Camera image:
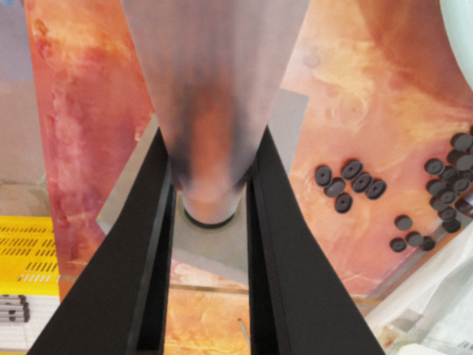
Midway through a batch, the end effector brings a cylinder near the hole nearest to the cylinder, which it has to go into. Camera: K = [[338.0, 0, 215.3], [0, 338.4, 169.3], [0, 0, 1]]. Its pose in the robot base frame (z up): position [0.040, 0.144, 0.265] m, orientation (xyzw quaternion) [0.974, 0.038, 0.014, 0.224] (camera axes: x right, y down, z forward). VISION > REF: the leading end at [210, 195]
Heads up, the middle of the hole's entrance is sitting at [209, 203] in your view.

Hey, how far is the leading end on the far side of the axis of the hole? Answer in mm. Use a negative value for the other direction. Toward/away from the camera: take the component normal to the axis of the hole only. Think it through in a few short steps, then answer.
Leading end at [210, 195], hole at [209, 203]
Gap along the axis ≈ 24.7 mm
Pushed straight in, it lands at [209, 218]
Its miss has a component of 15.3 px nearer to the camera
Scale that way ≈ 1.98 px/mm
Offset = 15.3 / 1.98 = 7.7 mm
=> -7.7
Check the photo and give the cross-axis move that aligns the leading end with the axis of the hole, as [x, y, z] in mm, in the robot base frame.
[0.0, 4.4, -6.3]
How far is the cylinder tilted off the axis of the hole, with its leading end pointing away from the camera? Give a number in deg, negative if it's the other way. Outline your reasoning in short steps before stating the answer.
If it were straight, the cylinder would be seen about 25° from end-on
It's seen about 14° from end-on
Its tail end leans 25 - 14 = 11° nearer to the camera, so its leading end points further from the camera
=> 11
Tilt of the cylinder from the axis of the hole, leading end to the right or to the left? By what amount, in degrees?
1 degree right
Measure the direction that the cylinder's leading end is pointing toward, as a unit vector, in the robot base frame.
[0.04, -0.70, -0.71]
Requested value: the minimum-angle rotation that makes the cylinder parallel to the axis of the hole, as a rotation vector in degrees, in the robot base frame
[-11, 0, -1]
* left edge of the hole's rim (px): [182, 201]
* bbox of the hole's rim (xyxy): [182, 179, 236, 229]
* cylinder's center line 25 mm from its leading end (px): [211, 177]
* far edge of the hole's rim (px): [211, 179]
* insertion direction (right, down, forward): [-0.05, 0.49, 0.87]
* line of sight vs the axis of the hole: 24 degrees
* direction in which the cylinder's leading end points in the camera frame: [-0.02, 0.32, 0.95]
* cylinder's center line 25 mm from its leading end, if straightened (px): [213, 164]
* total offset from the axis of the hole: 7.7 mm
